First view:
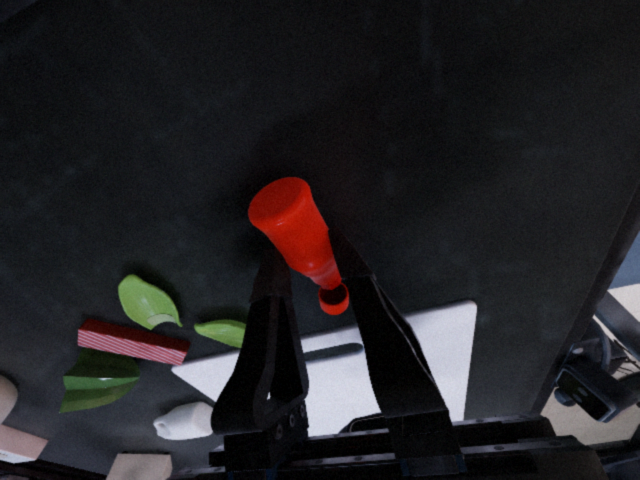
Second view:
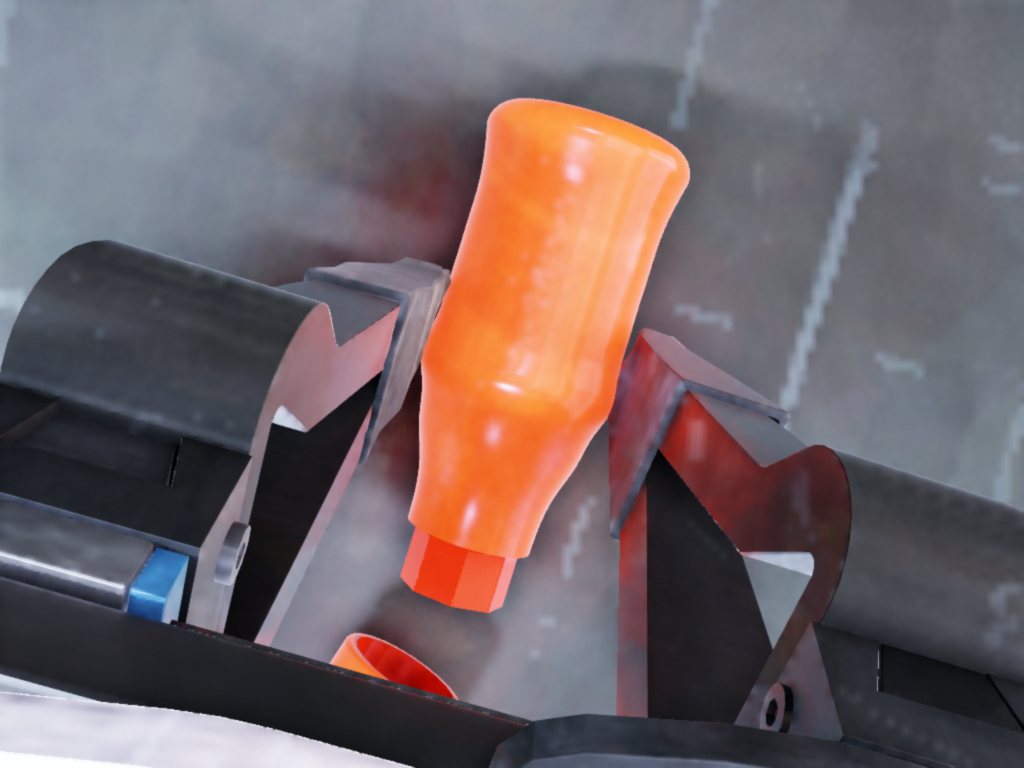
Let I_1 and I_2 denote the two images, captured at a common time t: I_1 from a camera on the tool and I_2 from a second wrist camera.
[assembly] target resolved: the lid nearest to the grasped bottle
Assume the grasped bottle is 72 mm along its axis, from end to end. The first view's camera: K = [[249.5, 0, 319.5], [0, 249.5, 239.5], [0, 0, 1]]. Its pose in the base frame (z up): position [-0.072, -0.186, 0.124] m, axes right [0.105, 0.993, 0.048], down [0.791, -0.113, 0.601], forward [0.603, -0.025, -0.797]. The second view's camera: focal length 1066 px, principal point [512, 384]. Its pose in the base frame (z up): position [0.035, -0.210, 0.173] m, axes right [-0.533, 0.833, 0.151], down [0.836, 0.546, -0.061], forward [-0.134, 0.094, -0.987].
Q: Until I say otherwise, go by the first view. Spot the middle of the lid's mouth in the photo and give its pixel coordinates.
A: [333, 292]
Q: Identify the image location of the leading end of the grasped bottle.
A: [330, 279]
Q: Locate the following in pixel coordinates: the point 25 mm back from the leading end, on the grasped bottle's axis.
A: [315, 256]
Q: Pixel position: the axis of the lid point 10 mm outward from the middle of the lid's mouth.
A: [332, 283]
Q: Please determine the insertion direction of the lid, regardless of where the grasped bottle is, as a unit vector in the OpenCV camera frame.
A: [0.10, 0.71, 0.70]
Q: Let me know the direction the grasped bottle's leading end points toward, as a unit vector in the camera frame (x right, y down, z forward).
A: [0.37, 0.61, 0.70]
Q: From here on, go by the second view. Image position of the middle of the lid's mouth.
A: [405, 671]
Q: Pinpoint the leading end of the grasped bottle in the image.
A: [451, 591]
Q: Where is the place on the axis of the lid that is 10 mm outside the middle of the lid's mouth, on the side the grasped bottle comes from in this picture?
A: [442, 614]
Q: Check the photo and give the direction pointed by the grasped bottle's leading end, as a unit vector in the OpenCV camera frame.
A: [-0.30, 0.95, 0.07]
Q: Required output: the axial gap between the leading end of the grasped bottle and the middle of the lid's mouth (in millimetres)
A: 13.3 mm
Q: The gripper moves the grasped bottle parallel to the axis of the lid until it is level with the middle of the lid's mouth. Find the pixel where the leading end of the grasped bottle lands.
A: [402, 666]
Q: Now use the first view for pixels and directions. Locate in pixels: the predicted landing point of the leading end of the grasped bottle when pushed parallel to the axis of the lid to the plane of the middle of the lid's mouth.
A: [332, 291]
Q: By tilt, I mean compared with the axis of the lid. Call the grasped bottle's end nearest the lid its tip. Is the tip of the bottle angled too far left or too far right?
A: Too far right
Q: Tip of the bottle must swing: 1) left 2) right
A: 1
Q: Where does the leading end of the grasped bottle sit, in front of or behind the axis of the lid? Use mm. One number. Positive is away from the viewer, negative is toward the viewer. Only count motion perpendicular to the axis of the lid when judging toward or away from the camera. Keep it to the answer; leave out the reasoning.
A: 1.4
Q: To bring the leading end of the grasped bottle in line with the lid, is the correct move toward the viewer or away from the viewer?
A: toward
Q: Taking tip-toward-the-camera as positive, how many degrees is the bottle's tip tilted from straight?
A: -3 degrees
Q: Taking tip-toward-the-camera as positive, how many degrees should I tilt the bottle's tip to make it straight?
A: 3 degrees
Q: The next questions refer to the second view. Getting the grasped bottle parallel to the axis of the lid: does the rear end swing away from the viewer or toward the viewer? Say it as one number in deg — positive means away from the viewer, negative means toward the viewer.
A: 6
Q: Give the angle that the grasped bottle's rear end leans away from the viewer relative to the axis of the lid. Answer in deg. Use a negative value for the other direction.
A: -6
